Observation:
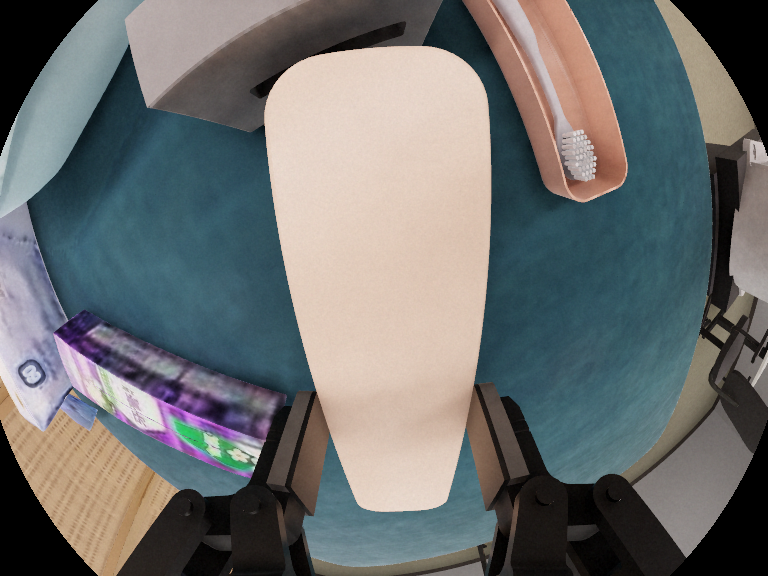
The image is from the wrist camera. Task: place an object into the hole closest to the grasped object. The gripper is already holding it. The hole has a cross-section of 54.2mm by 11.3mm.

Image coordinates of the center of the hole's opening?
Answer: [328, 55]
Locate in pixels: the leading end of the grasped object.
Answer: [370, 52]
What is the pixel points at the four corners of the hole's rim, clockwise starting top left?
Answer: [247, 91], [407, 20], [403, 35], [260, 99]
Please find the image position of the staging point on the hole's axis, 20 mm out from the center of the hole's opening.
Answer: [353, 104]
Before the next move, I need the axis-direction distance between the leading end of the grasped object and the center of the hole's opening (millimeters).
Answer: 16.2
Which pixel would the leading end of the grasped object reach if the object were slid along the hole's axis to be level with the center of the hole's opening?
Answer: [342, 5]
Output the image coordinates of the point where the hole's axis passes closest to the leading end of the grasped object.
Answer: [348, 94]
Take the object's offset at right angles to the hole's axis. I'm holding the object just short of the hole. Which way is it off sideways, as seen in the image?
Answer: Right.
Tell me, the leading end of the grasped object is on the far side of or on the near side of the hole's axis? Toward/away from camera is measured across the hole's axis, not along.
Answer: near side
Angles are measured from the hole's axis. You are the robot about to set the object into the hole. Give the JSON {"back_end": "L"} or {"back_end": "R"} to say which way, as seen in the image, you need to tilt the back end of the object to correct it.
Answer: {"back_end": "R"}
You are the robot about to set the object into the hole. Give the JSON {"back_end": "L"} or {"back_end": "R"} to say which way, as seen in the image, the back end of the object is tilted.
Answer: {"back_end": "L"}
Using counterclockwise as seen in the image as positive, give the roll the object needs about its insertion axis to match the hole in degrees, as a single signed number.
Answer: -4
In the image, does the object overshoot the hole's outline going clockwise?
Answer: No.
